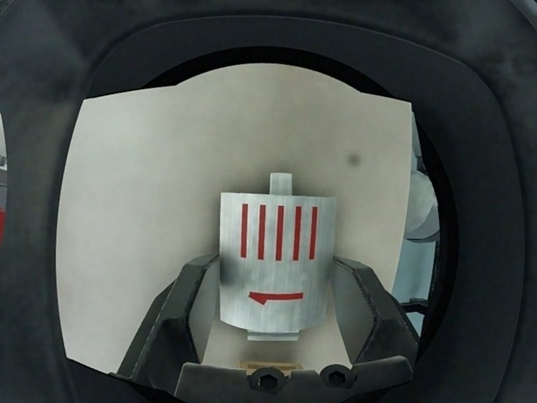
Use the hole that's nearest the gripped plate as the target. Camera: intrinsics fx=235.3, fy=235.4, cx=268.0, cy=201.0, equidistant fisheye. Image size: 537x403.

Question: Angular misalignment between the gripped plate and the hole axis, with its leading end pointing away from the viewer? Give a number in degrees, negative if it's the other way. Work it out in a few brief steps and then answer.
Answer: If it were straight, the gripped plate would be seen about 62° from end-on
It's seen about 55° from end-on
Its tail end leans 62 - 55 = 7° toward the viewer, so its leading end points away from the viewer
So: 7

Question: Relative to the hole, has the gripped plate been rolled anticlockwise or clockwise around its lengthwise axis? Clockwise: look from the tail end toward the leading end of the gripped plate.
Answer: clockwise

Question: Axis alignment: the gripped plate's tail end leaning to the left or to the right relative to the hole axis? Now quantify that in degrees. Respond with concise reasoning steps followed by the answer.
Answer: Leading end at (272, 339)
50 mm back along its center line: (278, 239)
If it were straight, that would be at (289, 238)
The difference has a component of 10.1 px to the left
At about 2.31 px/mm, that's 10.1 / 2.31 = 4.4 mm
Its tail end leans asin(4.4 / 50) = 5° that way, so its leading end points to the right
So: left, 5°

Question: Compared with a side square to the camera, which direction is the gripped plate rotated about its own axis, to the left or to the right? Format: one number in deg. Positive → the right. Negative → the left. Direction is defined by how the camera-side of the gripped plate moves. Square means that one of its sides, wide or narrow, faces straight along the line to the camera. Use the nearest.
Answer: 5

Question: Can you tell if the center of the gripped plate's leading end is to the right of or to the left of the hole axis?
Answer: left

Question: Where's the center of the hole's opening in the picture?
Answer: (272, 367)

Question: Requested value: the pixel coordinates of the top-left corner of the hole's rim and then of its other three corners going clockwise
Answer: (247, 364), (294, 366), (296, 370), (248, 368)

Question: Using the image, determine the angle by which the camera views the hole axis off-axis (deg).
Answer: 55°

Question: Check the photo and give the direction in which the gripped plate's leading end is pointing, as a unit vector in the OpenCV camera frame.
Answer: [-0.04, 1.00, 0.03]

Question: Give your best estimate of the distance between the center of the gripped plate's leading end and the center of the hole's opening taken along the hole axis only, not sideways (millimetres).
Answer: 17.3 mm

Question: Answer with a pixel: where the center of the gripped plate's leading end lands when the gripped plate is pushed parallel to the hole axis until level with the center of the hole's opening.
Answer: (267, 366)

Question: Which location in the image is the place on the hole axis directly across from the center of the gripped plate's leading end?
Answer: (277, 340)
